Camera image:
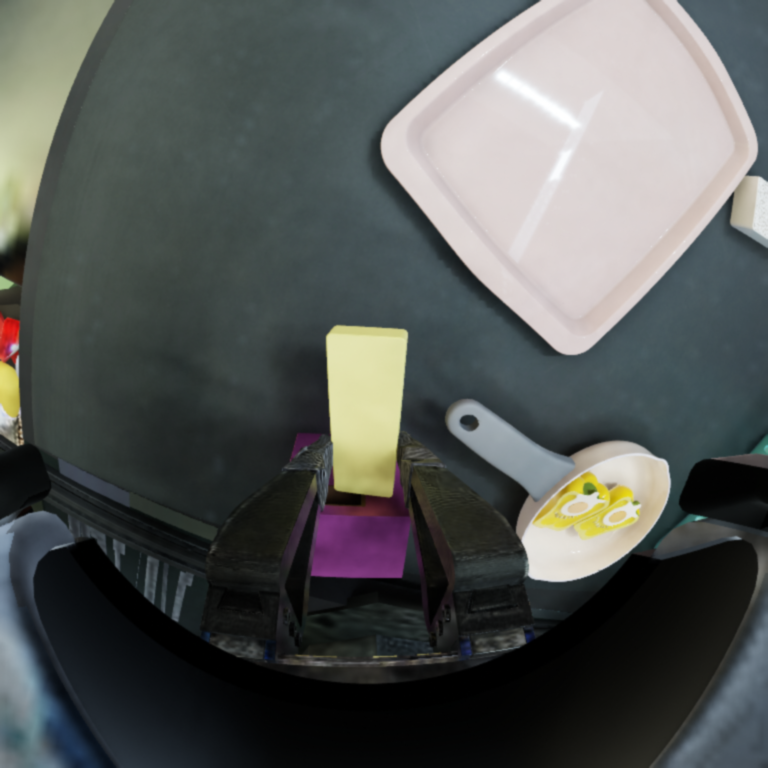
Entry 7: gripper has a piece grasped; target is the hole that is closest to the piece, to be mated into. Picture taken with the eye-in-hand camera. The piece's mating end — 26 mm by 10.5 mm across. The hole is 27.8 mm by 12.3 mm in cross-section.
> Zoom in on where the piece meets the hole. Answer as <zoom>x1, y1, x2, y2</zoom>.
<zoom>180, 270, 470, 560</zoom>
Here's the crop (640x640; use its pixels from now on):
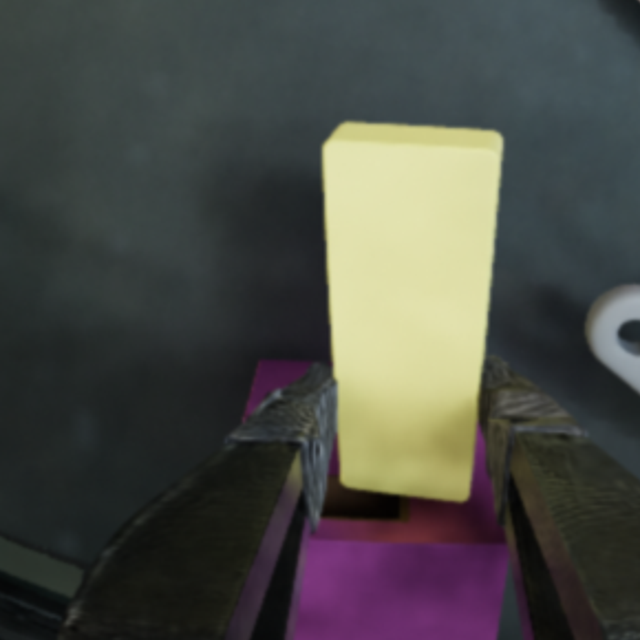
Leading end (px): [407, 479]
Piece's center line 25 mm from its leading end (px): [408, 388]
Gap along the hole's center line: 2 mm
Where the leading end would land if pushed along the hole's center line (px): [407, 485]
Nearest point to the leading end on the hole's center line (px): [331, 490]
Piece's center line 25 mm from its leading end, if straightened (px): [412, 377]

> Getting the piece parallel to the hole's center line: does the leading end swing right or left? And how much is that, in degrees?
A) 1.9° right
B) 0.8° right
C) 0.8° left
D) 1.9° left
D

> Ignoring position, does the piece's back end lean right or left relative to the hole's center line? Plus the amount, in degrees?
1.9° left

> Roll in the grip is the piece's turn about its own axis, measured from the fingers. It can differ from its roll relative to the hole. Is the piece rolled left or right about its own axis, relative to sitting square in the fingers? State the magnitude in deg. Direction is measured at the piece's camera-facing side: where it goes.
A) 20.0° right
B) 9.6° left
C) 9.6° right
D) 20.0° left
B

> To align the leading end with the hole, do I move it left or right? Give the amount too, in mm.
15 mm left

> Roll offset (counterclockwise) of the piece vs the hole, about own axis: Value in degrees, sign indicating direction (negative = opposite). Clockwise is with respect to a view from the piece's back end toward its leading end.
-9.4

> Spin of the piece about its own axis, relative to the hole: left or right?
Left

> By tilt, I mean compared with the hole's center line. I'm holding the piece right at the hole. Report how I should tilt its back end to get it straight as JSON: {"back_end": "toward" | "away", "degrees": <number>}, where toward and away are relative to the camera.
{"back_end": "away", "degrees": 7.8}

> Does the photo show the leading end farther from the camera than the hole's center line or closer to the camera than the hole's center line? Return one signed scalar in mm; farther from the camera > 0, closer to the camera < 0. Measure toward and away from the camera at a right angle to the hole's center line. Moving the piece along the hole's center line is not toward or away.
4
